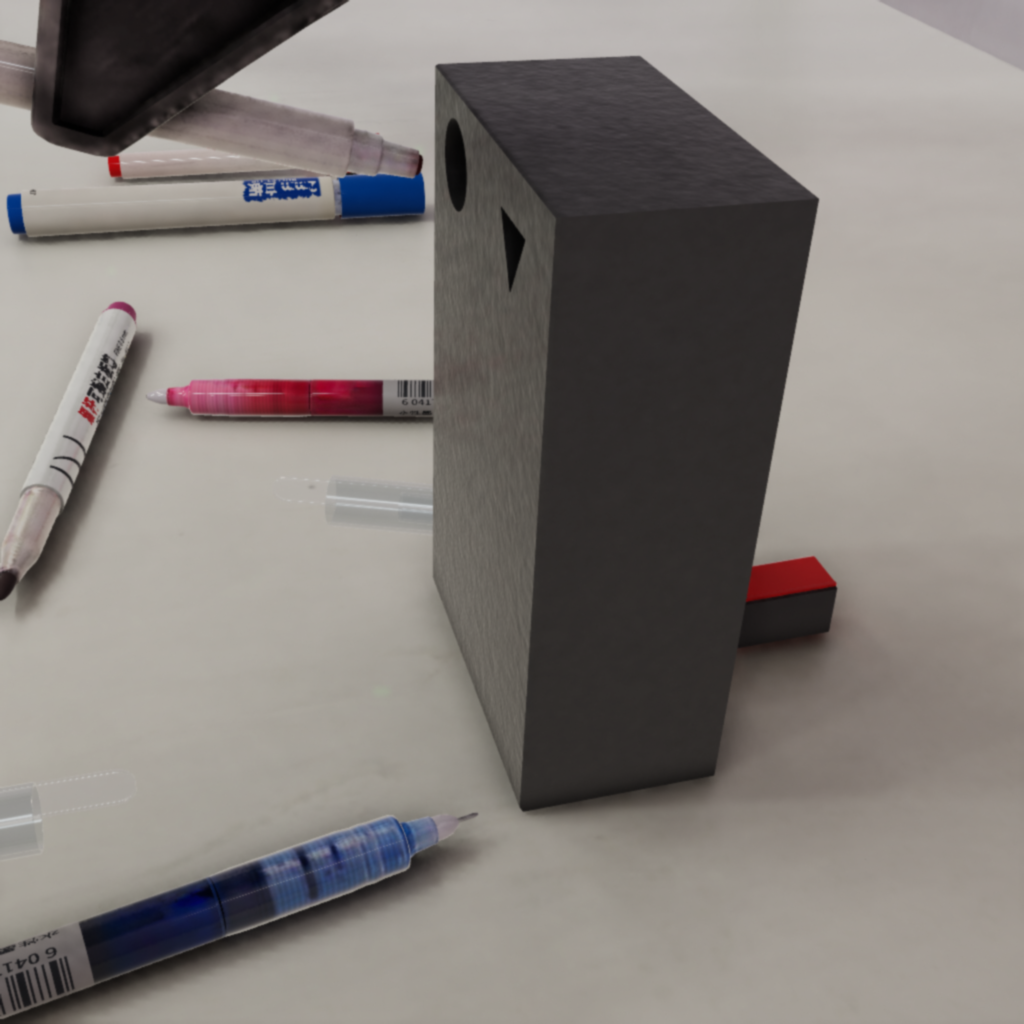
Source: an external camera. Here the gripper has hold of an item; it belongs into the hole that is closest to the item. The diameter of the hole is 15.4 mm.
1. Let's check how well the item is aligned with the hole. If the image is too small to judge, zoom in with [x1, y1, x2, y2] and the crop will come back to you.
[220, 10, 510, 300]
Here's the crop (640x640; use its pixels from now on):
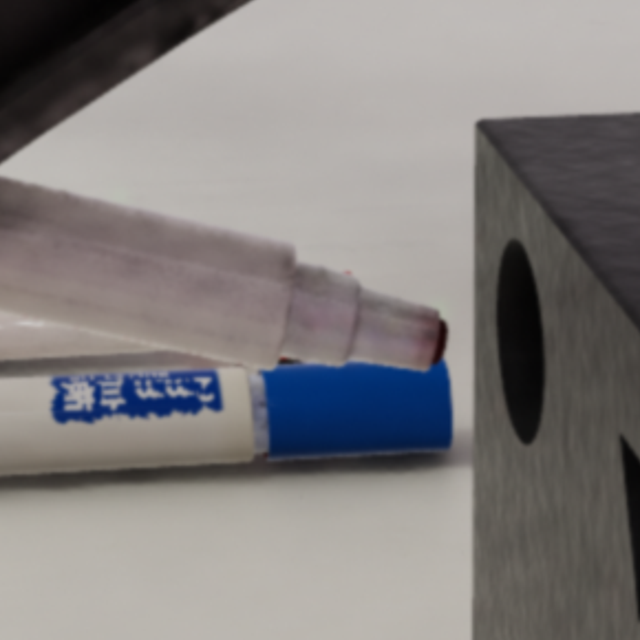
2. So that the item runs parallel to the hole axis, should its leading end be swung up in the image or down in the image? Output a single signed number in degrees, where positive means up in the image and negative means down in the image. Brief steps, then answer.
Leading end at (445, 343)
30 mm back along its center line: (51, 256)
If it were straight, that would be at (50, 367)
The difference has a component of 111.2 px up in the image
At about 14.05 px/mm, that's 111.2 / 14.05 = 7.9 mm
Its back end leans asin(7.9 / 30) = 15° that way, so its leading end points down in the image
=> 15
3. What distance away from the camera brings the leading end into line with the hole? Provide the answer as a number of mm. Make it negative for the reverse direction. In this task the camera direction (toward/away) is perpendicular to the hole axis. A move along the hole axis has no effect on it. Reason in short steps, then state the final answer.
Leading end at (445, 343), hole at (519, 342)
Gap along the axis ≈ 5.8 mm
Pushed straight in, it lands at (518, 339)
Its miss has a component of 1.5 px away from the camera
Scale that way ≈ 2.96 px/mm
Offset = 1.5 / 2.96 = 0.5 mm
=> -0.5
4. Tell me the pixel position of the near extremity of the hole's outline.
(543, 341)
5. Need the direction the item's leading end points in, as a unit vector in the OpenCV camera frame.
[0.95, 0.14, 0.26]
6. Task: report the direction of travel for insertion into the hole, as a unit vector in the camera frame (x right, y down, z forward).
[0.96, -0.12, 0.25]
